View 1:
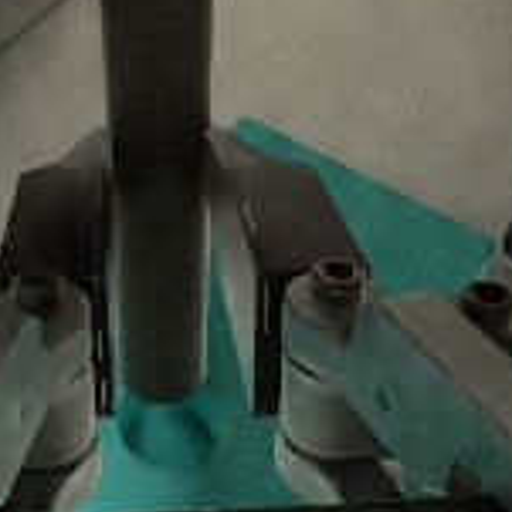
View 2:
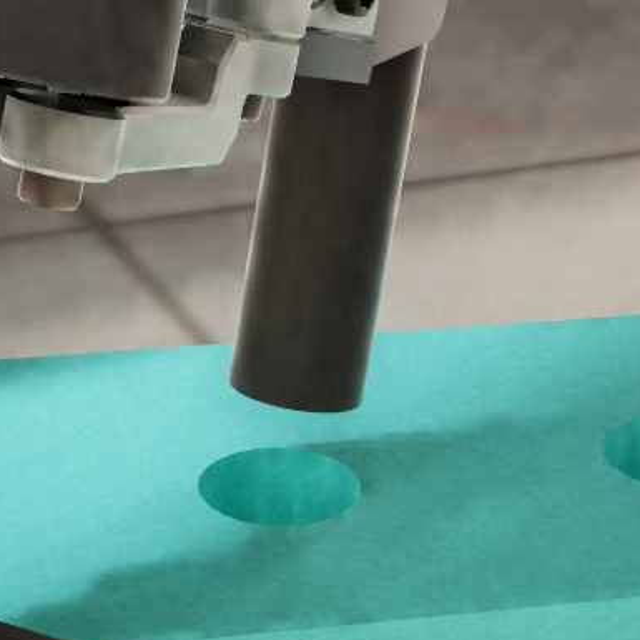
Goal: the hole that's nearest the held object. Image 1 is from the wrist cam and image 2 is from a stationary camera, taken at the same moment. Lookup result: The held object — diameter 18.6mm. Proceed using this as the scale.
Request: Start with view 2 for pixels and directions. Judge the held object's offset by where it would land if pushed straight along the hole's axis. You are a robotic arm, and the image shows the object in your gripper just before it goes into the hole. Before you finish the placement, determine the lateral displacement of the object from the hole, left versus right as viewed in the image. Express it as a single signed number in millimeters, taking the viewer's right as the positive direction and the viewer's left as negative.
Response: +2 mm
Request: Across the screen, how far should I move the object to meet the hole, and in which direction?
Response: 2 mm to the left
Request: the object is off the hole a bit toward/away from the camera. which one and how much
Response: away, 4 mm
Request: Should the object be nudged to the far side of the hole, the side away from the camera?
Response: No
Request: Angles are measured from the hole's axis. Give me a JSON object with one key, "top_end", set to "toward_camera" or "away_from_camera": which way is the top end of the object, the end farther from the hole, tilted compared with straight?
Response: {"top_end": "away_from_camera"}
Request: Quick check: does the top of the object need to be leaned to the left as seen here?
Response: Yes.
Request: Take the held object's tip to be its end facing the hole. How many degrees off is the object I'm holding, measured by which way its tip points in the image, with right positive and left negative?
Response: -7.9°
